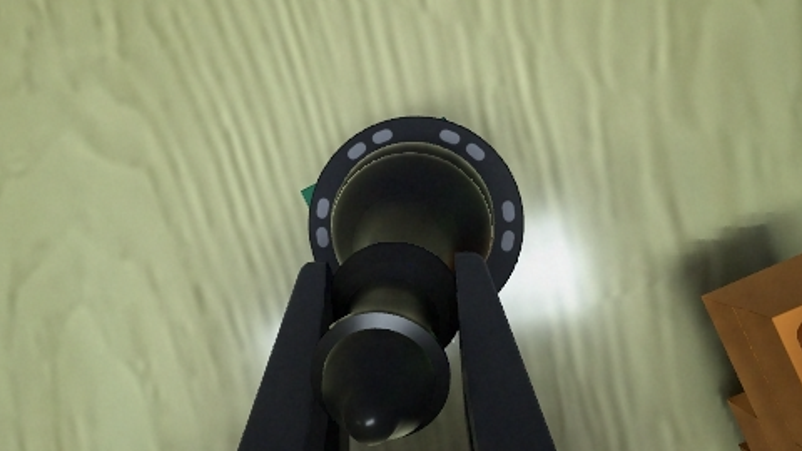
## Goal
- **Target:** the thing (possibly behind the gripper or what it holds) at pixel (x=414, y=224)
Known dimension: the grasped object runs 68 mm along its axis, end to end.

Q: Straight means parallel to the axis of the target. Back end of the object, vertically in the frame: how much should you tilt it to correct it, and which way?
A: 16°, up

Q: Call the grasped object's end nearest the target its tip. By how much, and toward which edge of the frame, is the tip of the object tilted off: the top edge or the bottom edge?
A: 16° toward the top edge

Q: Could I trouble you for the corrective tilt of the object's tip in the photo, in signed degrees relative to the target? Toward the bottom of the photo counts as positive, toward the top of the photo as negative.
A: +16°

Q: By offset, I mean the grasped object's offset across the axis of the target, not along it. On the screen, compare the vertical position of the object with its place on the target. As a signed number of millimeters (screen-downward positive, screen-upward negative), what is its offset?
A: -0.9 mm

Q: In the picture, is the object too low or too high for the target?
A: It's too high in the picture.

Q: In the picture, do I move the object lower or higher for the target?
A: Move it lower in the picture.

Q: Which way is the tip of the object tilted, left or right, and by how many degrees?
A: Right, 2 degrees

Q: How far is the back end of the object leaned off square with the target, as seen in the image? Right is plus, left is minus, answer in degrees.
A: -2°
